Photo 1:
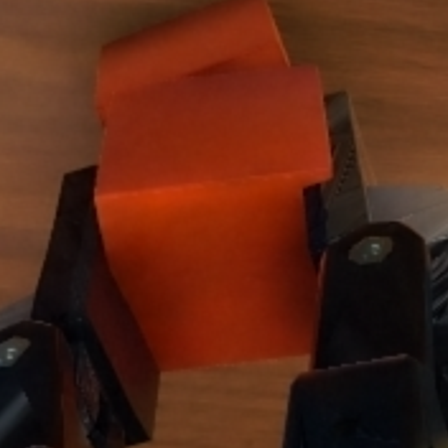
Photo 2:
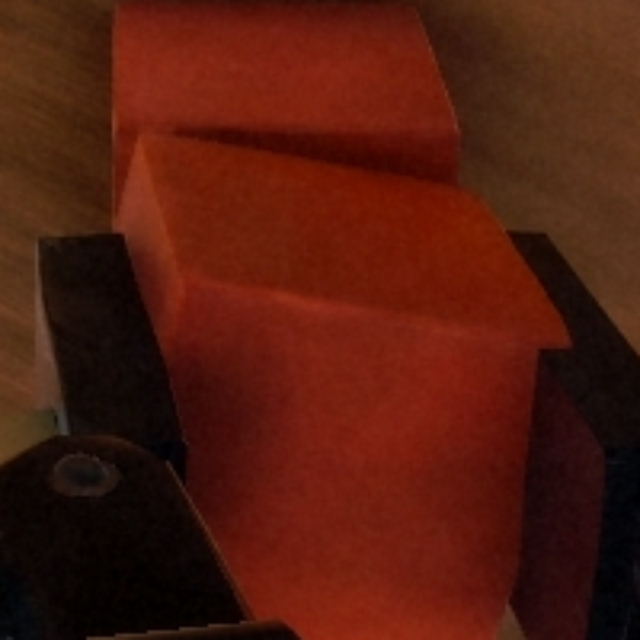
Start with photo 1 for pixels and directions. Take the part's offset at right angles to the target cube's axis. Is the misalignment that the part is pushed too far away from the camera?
No
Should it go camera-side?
No.
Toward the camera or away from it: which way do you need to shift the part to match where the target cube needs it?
Away
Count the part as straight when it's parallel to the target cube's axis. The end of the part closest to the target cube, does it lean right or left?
It leans right.
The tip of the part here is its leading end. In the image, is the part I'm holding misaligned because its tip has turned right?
Yes
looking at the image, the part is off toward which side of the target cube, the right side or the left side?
the right side
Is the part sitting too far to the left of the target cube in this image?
No
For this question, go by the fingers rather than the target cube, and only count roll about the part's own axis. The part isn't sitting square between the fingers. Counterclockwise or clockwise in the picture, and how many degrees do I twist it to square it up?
Counterclockwise, 11.2°
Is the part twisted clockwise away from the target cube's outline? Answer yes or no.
Yes
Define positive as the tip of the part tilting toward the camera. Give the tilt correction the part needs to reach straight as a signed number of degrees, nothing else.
-5.3
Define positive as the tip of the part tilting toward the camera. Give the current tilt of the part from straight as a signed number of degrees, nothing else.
5.3
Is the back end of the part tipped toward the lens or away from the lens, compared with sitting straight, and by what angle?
Away from the lens, 5.3°
